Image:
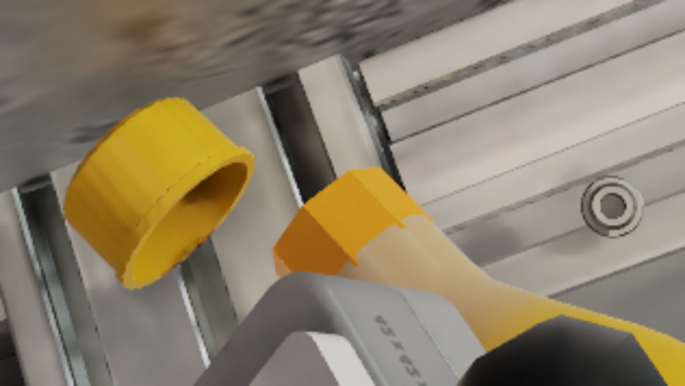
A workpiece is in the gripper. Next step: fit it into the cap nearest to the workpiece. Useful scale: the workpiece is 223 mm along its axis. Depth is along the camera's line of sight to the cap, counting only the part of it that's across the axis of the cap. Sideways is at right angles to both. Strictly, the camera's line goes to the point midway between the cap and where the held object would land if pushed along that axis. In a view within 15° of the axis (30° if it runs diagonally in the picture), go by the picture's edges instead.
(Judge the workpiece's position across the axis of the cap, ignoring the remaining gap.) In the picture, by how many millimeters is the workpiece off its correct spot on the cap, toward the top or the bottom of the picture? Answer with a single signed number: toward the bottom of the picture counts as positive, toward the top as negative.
-17.1 mm

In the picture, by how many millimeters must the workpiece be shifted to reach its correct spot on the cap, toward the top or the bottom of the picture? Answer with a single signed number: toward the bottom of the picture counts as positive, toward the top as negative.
+17.1 mm

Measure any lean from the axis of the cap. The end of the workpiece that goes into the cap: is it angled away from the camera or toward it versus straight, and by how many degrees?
Away from the camera, 9°

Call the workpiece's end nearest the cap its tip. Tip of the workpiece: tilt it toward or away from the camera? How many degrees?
Toward, 9°

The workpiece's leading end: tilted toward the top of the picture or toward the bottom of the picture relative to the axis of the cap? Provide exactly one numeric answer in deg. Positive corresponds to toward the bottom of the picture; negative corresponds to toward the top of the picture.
-5

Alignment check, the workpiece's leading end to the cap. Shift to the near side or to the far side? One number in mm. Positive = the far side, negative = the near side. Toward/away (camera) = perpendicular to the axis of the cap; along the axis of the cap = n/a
-6.0
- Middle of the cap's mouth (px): (191, 221)
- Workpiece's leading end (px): (327, 219)
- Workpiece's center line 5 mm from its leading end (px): (344, 238)
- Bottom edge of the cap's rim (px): (134, 281)
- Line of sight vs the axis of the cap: 74 degrees
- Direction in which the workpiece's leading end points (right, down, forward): [-0.64, -0.64, 0.43]
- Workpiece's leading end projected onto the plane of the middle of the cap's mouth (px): (262, 159)
